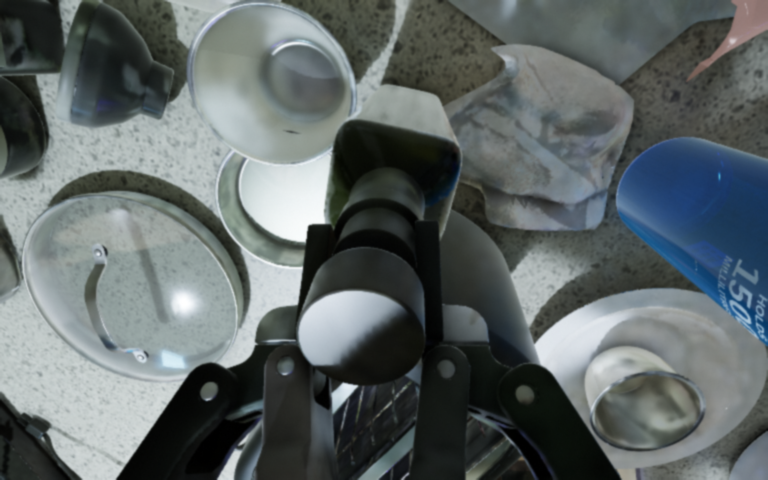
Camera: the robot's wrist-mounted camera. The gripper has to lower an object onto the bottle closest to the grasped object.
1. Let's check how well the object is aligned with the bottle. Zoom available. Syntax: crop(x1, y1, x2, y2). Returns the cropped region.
crop(260, 160, 470, 370)
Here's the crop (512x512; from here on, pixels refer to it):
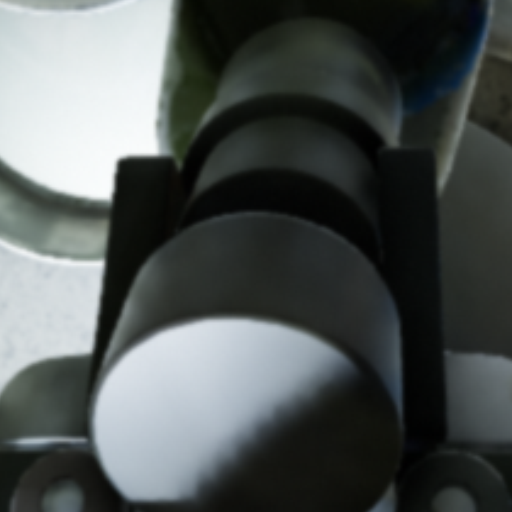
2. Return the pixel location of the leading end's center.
x=263, y=323
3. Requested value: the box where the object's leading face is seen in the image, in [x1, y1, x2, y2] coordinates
[131, 208, 397, 425]
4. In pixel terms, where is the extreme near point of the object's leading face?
x=288, y=210
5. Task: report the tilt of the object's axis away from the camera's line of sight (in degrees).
36.8
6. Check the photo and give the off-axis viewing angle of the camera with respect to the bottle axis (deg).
29.2
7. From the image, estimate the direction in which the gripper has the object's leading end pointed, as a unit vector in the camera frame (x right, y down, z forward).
[0.07, -0.49, 0.87]
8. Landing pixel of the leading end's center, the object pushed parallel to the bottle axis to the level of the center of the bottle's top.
x=270, y=291
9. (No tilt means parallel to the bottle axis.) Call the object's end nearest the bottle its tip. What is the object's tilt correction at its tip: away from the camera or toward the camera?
The tip needs 4.4° away from the camera.
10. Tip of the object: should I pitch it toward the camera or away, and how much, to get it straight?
Away, 4.4°
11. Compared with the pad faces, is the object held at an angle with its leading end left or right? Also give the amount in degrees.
0.1° left
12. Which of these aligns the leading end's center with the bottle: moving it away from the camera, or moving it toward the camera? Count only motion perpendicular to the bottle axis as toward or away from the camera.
toward
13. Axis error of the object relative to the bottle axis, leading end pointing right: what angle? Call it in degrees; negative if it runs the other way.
-1.4
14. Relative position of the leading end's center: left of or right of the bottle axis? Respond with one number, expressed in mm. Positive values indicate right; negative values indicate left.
0.0
